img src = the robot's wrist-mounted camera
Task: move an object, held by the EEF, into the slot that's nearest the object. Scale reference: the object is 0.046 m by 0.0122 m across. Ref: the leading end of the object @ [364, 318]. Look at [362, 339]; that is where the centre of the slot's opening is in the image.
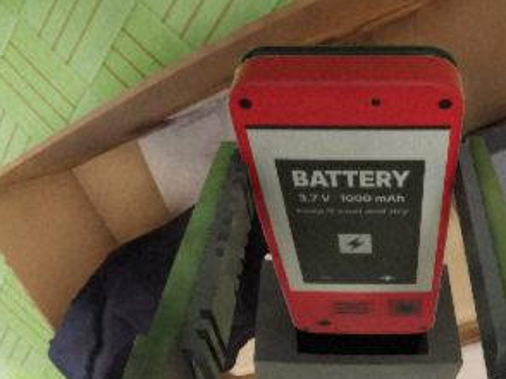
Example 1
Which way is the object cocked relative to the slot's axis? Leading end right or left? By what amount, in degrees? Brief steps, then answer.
Leading end at [364, 318]
50 mm back along its center line: [357, 241]
If it were straight, that would be at [378, 229]
The difference has a component of 19.0 px left
At about 3.7 px/mm, that's 19.0 / 3.7 = 5.1 mm
Its rear end leans asin(5.1 / 50) = 6° that way, so its leading end points right
So: 6 deg right
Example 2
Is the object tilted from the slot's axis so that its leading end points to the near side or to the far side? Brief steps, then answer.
If it were straight, the object would be seen about 30° from end-on
It's seen about 25° from end-on
Its rear end leans 30 - 25 = 5° to the near side, so its leading end points to the far side
So: far side
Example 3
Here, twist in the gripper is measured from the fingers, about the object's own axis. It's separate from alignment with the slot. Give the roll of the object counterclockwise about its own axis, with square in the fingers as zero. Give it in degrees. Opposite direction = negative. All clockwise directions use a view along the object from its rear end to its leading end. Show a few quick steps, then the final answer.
Across its leading end, its midline runs from [305, 317] to [424, 318]
Square in the fingers, that would run from [305, 319] to [424, 317]
So it's rolled about 2° clockwise
So: -2
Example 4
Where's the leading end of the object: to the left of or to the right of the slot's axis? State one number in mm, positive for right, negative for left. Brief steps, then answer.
Leading end at [364, 318], slot at [362, 339]
Gap along the axis ≈ 11.7 mm
Pushed straight in, it lands at [361, 334]
Its miss has a component of 0.8 px left
Scale that way ≈ 2.83 px/mm
Offset = 0.8 / 2.83 = 0.3 mm
So: -0.3
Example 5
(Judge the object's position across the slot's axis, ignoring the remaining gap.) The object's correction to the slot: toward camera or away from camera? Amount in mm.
Toward camera, 1.7 mm.
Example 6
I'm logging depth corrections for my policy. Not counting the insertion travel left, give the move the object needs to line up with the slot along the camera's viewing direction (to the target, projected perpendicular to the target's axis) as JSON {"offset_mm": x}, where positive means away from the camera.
{"offset_mm": -1.7}
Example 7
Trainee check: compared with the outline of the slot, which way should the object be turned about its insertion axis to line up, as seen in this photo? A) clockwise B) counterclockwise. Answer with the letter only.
B
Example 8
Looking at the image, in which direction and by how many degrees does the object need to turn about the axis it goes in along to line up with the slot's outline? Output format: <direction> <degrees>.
counterclockwise 3
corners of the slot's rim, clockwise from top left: [296, 321], [425, 323], [429, 354], [295, 353]
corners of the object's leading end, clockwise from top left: [306, 302], [423, 302], [424, 334], [304, 333]
